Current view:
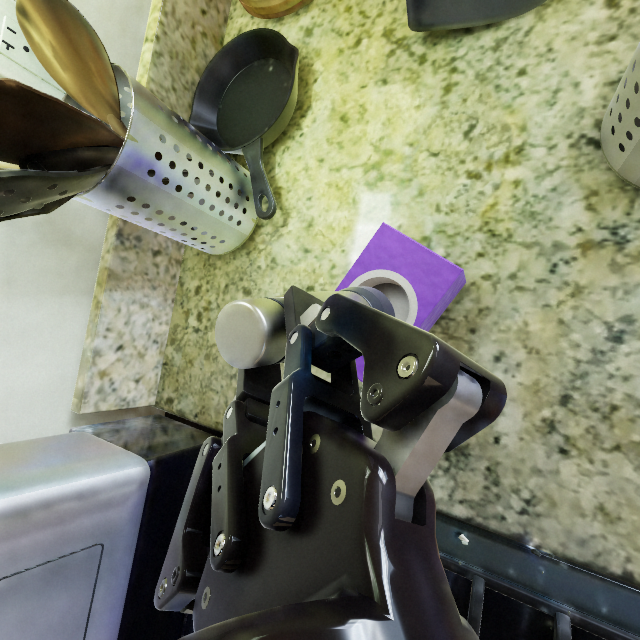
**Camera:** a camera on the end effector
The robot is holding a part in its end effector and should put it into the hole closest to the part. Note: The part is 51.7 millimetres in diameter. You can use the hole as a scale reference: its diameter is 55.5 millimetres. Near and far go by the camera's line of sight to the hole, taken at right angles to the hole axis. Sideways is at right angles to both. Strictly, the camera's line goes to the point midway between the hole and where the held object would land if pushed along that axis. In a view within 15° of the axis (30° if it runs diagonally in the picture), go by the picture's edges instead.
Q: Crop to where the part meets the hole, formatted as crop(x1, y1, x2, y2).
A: crop(210, 170, 480, 440)
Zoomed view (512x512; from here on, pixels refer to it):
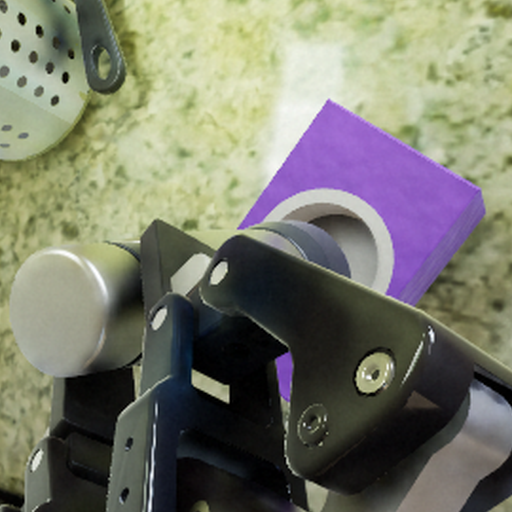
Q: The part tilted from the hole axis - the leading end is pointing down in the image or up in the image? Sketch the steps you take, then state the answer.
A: Leading end at (292, 283)
50 mm back along its center line: (237, 290)
If it were straight, that would be at (247, 266)
The difference has a component of 25.8 px down in the image
At about 2.87 px/mm, that's 25.8 / 2.87 = 9.0 mm
Its rear end leans asin(9.0 / 50) = 10° that way, so its leading end points up in the image
So: Up
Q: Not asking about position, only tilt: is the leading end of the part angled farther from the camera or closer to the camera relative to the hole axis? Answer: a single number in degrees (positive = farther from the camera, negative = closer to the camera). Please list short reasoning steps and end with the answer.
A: Leading end at (292, 283)
50 mm back along its center line: (237, 290)
If it were straight, that would be at (247, 266)
The difference has a component of 1.2 px farther from the camera
At about 2.63 px/mm, that's 1.2 / 2.63 = 0.5 mm
Its rear end leans asin(0.5 / 50) = 1° that way, so its leading end points closer to the camera
So: -1
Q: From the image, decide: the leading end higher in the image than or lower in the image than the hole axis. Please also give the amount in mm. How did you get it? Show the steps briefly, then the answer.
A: Leading end at (292, 283), hole at (317, 261)
Gap along the axis ≈ 33.6 mm
Pushed straight in, it lands at (315, 291)
Its miss has a component of 28.7 px down in the image
Scale that way ≈ 2.17 px/mm
Offset = 28.7 / 2.17 = 13.2 mm
So: Lower, 13.2 mm
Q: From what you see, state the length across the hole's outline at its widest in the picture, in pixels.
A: 121 px
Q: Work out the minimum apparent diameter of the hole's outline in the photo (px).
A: 114 px
